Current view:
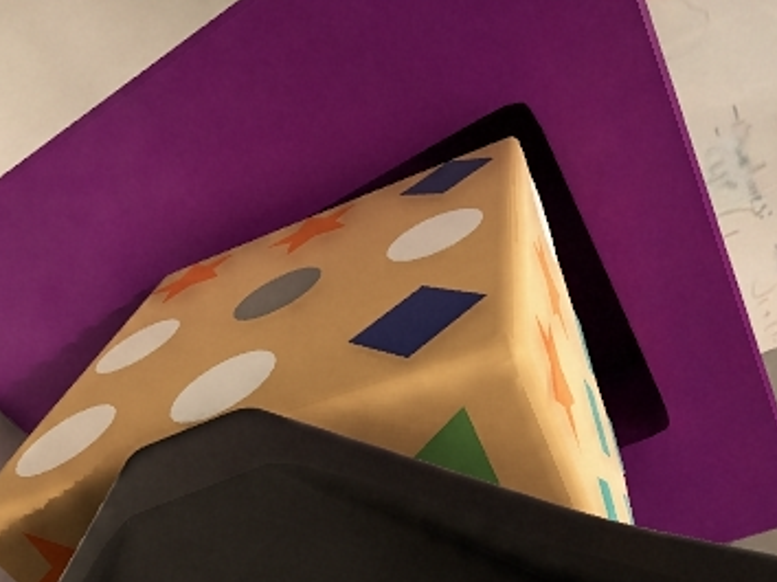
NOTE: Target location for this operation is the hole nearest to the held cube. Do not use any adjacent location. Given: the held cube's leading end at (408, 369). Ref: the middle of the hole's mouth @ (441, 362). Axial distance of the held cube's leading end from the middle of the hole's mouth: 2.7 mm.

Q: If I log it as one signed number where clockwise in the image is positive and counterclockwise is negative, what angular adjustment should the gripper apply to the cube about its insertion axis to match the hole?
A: -7°
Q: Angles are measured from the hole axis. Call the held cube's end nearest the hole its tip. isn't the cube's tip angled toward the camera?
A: no
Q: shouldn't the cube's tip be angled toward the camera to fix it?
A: yes
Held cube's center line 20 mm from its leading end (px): (396, 441)
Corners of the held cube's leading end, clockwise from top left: (163, 274), (515, 130), (618, 451), (337, 529)
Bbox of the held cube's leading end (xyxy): [163, 130, 618, 529]
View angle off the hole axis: 32°
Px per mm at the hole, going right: 5.9
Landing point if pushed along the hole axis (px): (410, 361)
